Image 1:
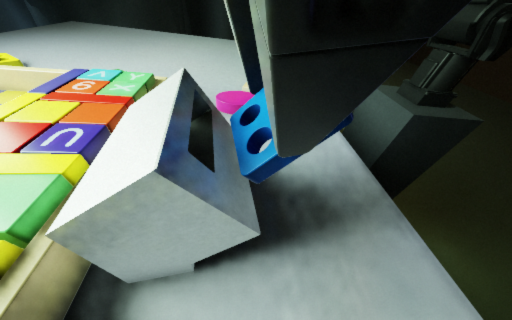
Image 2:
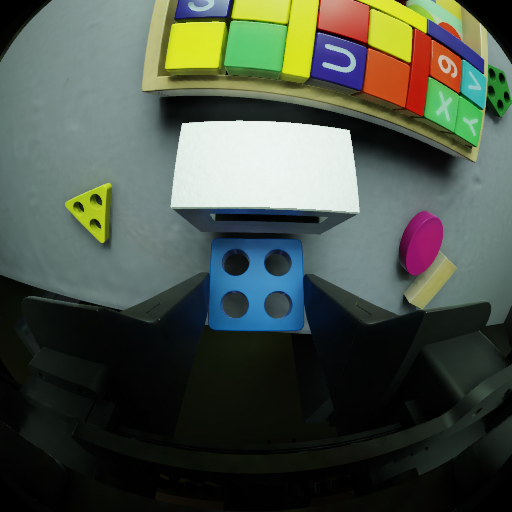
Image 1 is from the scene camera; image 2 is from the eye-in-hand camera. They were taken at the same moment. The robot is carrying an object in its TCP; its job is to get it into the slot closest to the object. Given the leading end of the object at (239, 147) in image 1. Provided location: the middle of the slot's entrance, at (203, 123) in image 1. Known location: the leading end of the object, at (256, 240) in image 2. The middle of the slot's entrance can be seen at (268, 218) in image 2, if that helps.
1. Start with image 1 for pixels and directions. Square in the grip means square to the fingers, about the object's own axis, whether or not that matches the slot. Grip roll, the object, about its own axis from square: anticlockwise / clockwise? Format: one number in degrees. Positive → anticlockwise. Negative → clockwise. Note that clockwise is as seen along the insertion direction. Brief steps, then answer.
Across its leading end, its midline runs from (233, 142) to (245, 151)
Square in the fingers, that would run from (233, 142) to (245, 151)
So it's rolled about 0°
Final answer: 0

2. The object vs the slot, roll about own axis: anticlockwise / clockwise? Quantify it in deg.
1 deg anticlockwise

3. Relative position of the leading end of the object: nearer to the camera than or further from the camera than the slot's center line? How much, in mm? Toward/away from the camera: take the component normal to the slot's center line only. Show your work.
Image 1: leading end at (239, 147), slot at (203, 123)
Image 2: leading end at (256, 240), slot at (268, 218)
Let g be the gap along the axis, d the offset away from image 1's camera, and s the offset downward in image 1
s ≈ 17.3 mm
In image 1 it looks 8.3 mm out along the axis: 0.94 g + 0.34 d - 0.04 s = 8.3
In image 2 it looks -6.0 mm across the axis (right is positive): 0.8 d - 0.59 s = -6.0
Solving: g = 7.7 mm, d = 5.3 mm
Final answer: 5.3 mm further

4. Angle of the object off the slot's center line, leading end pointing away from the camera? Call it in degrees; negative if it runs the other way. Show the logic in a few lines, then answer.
If it were straight, the object would be seen about 76° from end-on
It's seen about 70° from end-on
Its rear end leans 76 - 70 = 6° nearer to the camera, so its leading end points further from the camera
Final answer: 6

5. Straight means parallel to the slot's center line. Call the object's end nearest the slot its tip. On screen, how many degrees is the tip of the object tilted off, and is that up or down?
9°, down

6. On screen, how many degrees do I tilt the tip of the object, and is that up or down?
9°, up
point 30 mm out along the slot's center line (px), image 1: (262, 86)
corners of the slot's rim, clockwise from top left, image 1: (194, 88), (211, 108), (214, 173), (187, 151)
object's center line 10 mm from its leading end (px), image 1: (255, 134)
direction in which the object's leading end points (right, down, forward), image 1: [-0.77, 0.55, 0.32]
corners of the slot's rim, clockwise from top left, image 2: (209, 213), (328, 217), (319, 223), (214, 220)
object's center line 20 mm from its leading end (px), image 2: (256, 280)
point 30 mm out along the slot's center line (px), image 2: (268, 288)
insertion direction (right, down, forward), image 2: [0.02, -1.00, 0.07]
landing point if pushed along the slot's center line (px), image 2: (257, 225)
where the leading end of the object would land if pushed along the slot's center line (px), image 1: (226, 154)
